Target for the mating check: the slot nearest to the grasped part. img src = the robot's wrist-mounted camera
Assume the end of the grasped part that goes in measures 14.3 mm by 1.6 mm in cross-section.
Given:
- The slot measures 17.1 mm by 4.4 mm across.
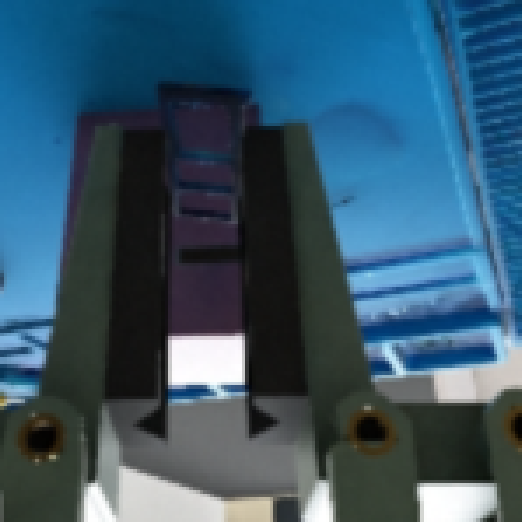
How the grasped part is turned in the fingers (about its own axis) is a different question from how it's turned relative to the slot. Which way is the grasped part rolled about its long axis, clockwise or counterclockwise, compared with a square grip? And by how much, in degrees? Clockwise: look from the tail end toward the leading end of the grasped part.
Clockwise, 10 degrees

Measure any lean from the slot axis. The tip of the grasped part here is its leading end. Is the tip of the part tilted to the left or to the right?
The tip is tilted to the left.

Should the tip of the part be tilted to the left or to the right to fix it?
The tip should be tilted to the right.
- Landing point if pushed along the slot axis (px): [218, 279]
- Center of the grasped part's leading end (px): [206, 216]
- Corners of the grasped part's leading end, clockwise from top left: [174, 210], [240, 217], [239, 223], [173, 216]

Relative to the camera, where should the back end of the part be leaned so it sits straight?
Toward the camera

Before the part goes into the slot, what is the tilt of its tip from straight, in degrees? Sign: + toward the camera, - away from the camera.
+4°
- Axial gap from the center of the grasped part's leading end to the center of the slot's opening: 30.8 mm
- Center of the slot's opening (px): [214, 254]
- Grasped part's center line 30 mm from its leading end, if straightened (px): [190, 129]

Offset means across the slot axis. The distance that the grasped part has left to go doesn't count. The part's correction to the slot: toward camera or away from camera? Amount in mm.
Away from camera, 6.9 mm.

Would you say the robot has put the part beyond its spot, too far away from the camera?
No
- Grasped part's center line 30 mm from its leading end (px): [199, 119]

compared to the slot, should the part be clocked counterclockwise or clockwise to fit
counterclockwise
